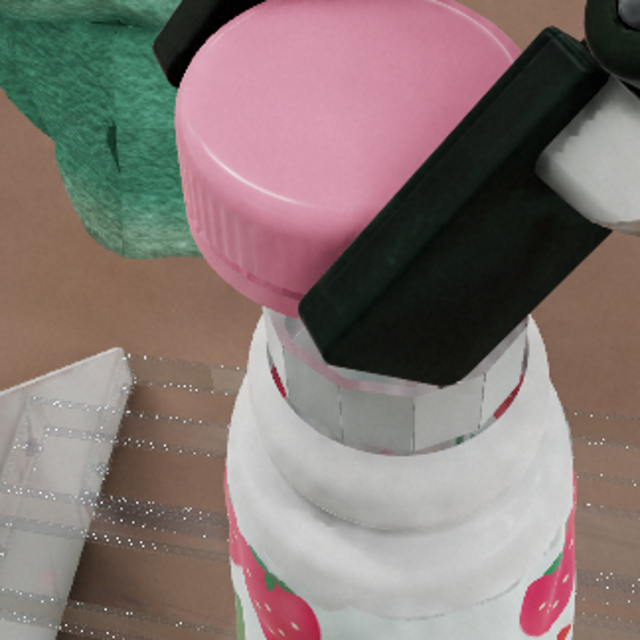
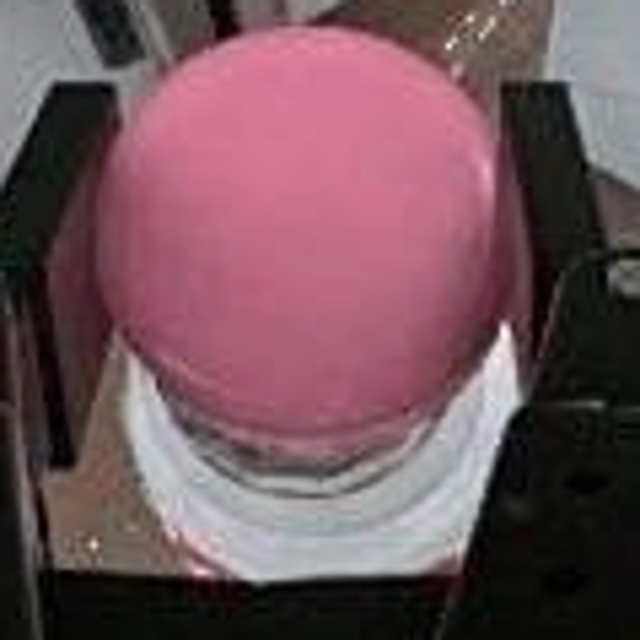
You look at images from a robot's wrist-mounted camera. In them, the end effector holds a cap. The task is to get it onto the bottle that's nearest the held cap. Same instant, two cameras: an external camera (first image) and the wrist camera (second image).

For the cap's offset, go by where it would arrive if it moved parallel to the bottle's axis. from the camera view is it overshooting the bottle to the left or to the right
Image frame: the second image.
to the right
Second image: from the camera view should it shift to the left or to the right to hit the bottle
to the left
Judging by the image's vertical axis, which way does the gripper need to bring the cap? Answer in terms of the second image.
Down
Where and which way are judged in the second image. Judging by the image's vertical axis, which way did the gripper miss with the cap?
Up
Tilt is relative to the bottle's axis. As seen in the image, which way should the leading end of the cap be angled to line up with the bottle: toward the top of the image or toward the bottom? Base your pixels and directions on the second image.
bottom
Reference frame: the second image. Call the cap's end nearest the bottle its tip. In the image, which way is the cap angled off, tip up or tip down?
Tip up
